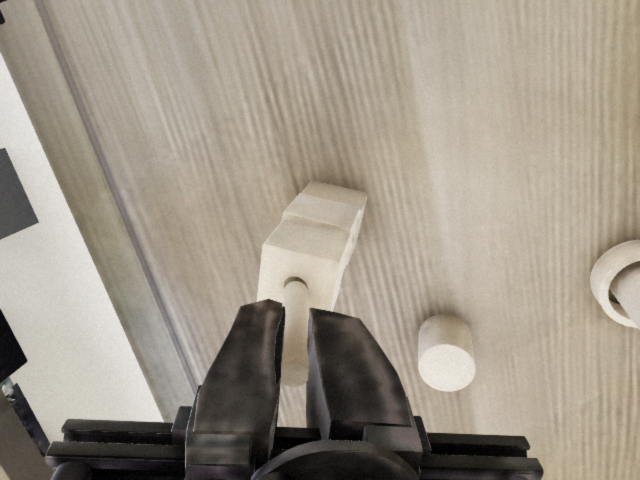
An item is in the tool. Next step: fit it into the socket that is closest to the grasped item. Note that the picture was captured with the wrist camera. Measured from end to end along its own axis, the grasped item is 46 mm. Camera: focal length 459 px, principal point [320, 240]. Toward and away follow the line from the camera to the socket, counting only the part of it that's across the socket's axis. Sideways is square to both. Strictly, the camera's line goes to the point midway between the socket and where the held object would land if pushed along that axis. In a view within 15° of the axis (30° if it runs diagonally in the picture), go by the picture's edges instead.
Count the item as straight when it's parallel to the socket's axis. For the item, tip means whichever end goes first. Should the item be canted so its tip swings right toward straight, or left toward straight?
Right

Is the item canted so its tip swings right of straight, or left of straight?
Left
